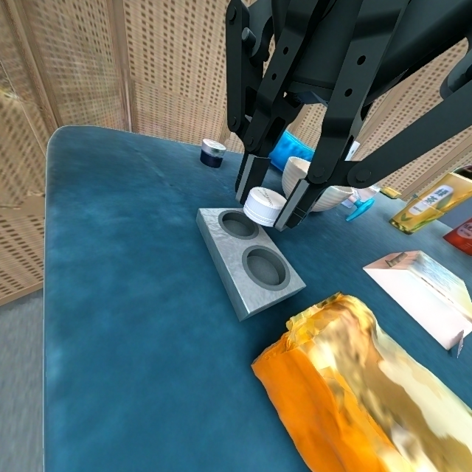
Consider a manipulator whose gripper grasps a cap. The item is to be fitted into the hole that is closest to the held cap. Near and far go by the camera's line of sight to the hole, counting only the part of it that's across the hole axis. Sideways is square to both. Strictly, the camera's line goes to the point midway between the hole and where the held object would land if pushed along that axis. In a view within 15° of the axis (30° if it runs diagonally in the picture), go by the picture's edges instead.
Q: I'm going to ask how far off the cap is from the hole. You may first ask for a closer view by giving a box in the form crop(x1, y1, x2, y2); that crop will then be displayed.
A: crop(180, 180, 290, 290)
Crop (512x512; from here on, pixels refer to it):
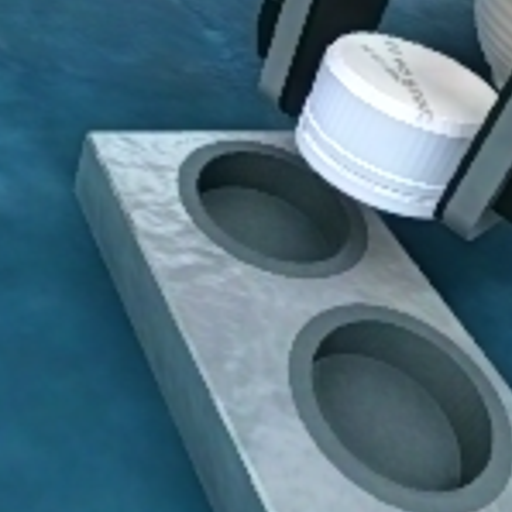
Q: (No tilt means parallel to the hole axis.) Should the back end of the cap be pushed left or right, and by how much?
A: Right, 4°
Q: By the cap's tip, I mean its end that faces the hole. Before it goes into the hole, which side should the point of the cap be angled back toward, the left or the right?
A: It should be angled back toward the left.
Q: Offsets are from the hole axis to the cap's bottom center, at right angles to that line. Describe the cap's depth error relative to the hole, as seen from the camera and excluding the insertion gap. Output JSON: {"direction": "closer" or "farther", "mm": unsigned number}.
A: {"direction": "closer", "mm": 4.6}
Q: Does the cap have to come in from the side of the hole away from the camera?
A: No
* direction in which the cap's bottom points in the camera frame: [-0.29, 0.74, 0.60]
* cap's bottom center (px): [381, 161]
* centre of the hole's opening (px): [275, 203]
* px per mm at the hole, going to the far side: 2.8
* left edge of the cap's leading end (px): [298, 125]
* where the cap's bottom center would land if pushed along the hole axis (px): [331, 247]
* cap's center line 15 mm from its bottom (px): [417, 87]
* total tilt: 5°
